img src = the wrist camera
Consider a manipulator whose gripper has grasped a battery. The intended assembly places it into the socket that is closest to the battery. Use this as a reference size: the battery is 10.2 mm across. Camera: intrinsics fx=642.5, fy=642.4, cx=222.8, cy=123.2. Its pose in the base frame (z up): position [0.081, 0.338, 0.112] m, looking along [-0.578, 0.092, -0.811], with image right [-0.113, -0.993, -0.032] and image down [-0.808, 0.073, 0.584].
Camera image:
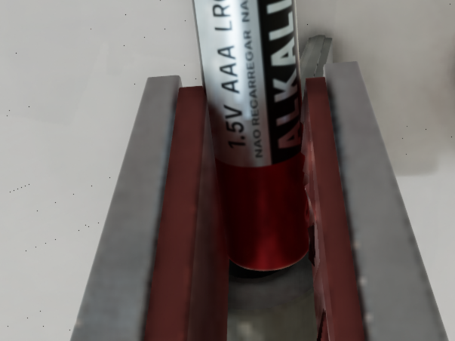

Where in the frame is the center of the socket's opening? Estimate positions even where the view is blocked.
(252, 244)
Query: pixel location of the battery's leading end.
(268, 253)
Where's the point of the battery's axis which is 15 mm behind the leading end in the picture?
(257, 140)
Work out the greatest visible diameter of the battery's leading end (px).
85
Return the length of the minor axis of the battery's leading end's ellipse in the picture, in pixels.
51
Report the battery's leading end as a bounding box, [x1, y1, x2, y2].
[226, 228, 310, 280]
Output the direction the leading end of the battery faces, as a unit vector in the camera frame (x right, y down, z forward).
[0.11, 0.90, 0.42]
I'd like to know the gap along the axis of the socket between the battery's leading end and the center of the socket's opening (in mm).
3.1
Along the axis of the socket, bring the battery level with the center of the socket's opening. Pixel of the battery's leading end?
(270, 271)
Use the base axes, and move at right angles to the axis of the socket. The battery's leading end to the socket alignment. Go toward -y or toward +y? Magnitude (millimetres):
2.1 mm +y
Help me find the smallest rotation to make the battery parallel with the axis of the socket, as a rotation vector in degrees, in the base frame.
[0, -10, 0]
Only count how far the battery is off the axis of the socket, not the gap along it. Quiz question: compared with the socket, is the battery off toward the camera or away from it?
Toward it
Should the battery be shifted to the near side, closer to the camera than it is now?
No
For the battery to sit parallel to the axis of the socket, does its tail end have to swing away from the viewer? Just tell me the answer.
No
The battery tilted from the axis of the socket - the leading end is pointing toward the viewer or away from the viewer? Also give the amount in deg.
10 deg toward
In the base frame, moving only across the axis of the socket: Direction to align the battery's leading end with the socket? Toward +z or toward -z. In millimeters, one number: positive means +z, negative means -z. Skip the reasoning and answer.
-4.5
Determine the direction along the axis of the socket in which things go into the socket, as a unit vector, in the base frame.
[-1.00, 0.00, 0.00]
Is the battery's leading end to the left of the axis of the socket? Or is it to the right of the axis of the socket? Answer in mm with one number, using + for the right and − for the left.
1.8
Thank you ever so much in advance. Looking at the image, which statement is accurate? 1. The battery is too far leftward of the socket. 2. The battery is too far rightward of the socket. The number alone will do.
2
